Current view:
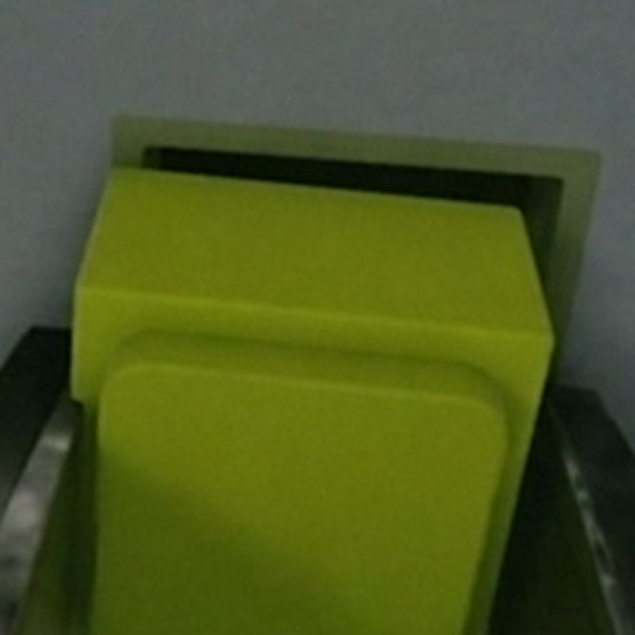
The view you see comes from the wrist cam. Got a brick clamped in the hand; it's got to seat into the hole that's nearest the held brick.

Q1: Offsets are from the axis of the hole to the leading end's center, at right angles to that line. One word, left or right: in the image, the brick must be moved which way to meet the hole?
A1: right
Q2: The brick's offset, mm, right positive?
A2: -3.2 mm
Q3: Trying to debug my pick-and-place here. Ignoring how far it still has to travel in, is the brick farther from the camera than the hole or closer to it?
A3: Farther
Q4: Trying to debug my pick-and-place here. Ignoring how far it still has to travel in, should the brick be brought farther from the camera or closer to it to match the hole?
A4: Closer
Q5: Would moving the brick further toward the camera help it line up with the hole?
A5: Yes
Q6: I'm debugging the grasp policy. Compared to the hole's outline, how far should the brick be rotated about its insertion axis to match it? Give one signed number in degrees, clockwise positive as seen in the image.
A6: -2°
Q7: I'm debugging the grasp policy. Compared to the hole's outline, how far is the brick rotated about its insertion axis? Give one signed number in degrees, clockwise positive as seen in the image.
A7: 2°
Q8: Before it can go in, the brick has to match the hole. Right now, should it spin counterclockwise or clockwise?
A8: counterclockwise
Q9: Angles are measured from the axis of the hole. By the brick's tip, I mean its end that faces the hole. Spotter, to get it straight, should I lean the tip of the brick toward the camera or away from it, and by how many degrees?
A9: Toward the camera, 2°
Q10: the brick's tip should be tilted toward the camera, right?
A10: yes
